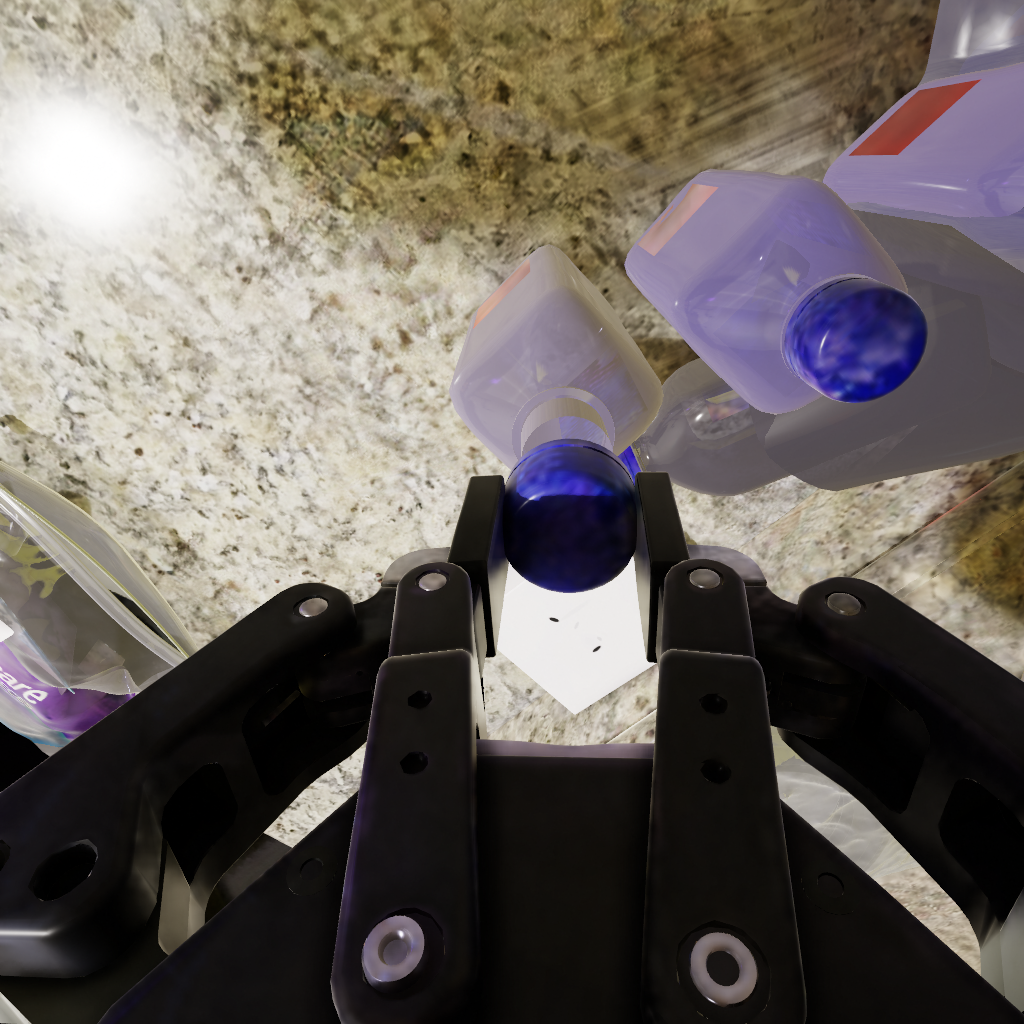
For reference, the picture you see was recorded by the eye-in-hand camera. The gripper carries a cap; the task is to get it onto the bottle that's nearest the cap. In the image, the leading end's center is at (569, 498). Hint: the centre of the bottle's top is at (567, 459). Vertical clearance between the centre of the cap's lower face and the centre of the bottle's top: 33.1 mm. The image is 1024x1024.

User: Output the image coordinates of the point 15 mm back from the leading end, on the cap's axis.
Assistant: (568, 532)
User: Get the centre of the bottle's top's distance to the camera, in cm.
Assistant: 18.5 cm
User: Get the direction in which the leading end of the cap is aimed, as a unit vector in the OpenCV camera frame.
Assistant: [0.09, -0.50, 0.86]
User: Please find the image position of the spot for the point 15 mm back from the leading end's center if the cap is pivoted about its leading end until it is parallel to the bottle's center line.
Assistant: (574, 530)
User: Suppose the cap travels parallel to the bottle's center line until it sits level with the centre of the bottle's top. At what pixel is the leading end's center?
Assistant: (559, 443)
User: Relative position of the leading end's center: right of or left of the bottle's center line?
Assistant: left
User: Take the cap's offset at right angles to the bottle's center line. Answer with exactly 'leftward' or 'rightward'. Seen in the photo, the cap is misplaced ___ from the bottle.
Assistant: leftward
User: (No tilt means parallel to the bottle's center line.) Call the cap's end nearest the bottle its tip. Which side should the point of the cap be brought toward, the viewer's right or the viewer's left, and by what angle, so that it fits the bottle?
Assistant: The viewer's left, 5°
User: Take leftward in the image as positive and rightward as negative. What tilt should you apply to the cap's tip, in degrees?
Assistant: 5°
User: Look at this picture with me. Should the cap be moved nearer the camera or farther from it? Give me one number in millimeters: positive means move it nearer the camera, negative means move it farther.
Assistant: -5.3 mm
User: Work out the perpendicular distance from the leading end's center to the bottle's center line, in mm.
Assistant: 5.5 mm
